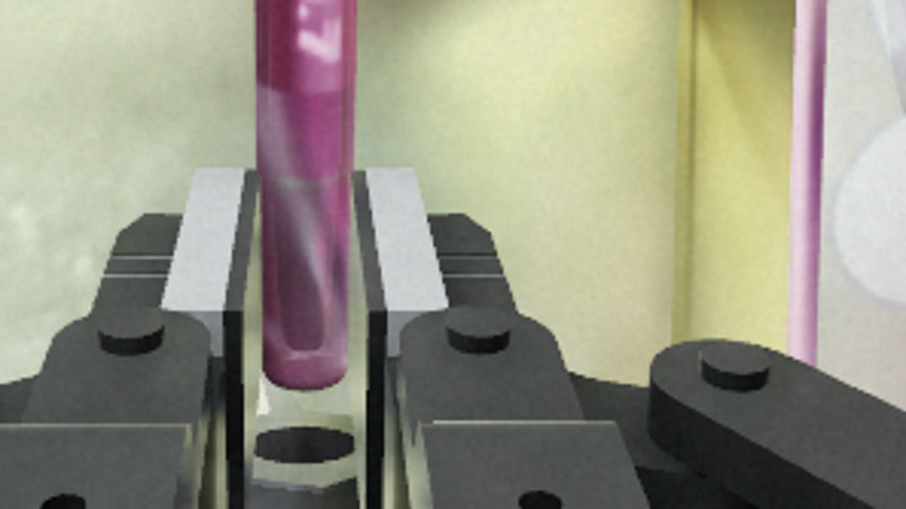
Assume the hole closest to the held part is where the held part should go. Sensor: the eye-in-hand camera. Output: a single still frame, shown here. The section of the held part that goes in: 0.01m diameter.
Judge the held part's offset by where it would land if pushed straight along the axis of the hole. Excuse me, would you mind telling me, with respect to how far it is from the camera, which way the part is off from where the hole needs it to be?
Too far from the camera
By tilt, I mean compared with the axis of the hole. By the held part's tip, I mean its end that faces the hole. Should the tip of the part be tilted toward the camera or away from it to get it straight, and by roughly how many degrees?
Toward the camera, 14°
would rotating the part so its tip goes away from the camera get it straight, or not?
no
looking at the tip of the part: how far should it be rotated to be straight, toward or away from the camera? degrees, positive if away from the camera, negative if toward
-14°
